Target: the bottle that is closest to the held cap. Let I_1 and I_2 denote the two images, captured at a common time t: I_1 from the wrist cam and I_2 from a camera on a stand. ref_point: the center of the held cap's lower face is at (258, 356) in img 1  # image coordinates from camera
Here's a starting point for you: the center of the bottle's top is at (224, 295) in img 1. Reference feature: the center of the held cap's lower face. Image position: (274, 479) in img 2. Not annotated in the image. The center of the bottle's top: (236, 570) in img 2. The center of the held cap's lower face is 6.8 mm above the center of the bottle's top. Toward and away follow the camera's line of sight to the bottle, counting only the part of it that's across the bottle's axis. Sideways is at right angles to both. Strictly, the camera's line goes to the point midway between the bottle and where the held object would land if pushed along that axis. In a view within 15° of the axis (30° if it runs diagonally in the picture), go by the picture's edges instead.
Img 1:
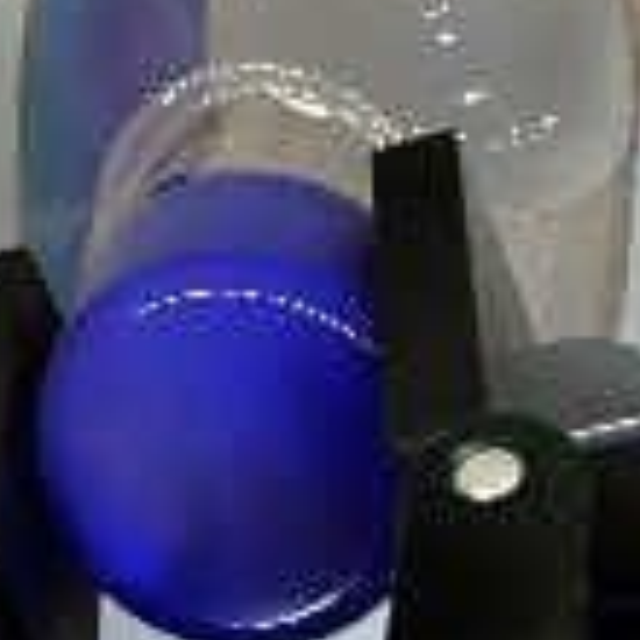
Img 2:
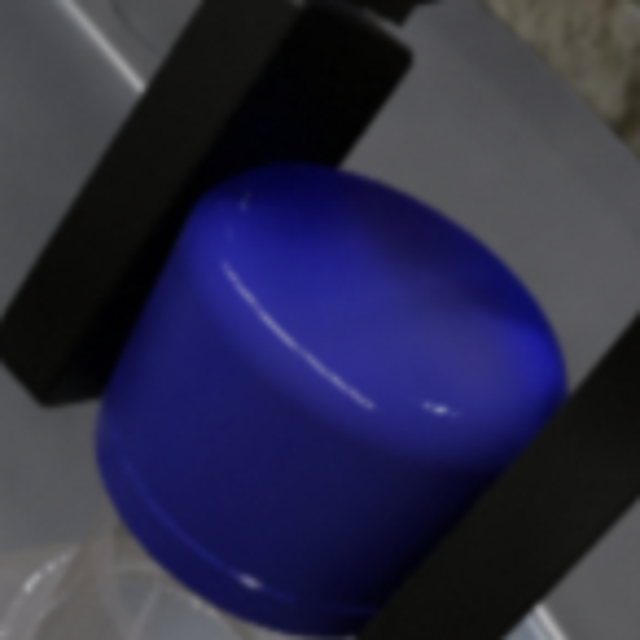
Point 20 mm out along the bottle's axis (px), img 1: (178, 366)
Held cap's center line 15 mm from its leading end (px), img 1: (241, 429)
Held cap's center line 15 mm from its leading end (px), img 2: (358, 348)
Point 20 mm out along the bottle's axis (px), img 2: (342, 426)
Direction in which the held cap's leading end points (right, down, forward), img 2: [-0.30, 0.65, 0.69]
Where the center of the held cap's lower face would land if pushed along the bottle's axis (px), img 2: (243, 524)
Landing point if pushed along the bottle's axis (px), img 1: (271, 332)

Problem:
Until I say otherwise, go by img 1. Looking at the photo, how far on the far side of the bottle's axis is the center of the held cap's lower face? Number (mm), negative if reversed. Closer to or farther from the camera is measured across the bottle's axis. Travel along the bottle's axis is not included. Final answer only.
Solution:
0

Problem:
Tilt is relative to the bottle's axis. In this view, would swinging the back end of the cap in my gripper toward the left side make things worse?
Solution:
No

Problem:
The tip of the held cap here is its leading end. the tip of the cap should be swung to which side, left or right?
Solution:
right

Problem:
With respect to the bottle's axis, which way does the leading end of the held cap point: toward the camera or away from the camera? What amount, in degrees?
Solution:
Toward, 1°

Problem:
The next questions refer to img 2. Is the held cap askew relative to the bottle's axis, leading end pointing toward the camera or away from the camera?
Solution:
Toward

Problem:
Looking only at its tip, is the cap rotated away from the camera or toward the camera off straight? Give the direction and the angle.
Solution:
Toward the camera, 6°
